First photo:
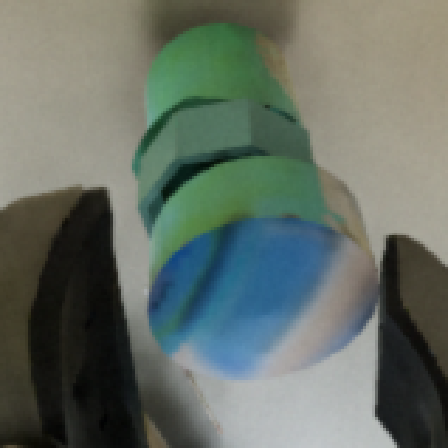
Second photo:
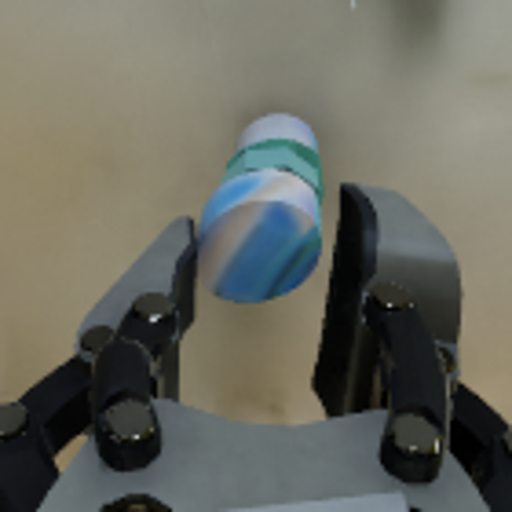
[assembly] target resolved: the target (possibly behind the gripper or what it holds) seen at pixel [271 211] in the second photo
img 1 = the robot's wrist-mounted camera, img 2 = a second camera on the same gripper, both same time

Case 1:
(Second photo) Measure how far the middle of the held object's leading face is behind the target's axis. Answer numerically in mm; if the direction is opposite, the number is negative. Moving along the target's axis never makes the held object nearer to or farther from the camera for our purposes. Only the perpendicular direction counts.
-1
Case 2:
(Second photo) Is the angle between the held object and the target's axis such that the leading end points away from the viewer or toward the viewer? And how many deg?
Toward, 5°
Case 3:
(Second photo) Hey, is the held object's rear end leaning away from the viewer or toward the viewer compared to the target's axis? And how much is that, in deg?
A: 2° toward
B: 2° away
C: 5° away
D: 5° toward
C
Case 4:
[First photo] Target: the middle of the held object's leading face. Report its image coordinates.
(254, 245)
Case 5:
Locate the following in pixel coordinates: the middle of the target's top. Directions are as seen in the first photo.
(231, 219)
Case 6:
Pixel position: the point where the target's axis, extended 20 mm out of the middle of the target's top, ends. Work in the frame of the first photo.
(234, 325)
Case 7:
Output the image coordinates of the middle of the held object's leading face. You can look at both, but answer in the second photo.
(259, 219)
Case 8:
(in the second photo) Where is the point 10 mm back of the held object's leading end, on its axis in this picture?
(259, 244)
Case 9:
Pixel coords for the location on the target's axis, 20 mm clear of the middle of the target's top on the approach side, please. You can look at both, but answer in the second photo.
(273, 253)
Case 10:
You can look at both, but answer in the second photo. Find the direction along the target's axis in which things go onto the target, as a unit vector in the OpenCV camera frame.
[0.00, -0.38, 0.92]
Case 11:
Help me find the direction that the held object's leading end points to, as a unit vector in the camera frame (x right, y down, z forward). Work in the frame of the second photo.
[-0.01, -0.47, 0.88]
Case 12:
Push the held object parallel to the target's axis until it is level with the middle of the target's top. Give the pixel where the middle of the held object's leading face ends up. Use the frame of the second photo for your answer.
(259, 209)
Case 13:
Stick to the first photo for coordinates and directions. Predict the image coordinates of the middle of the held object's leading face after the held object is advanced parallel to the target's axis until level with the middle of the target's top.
(253, 219)
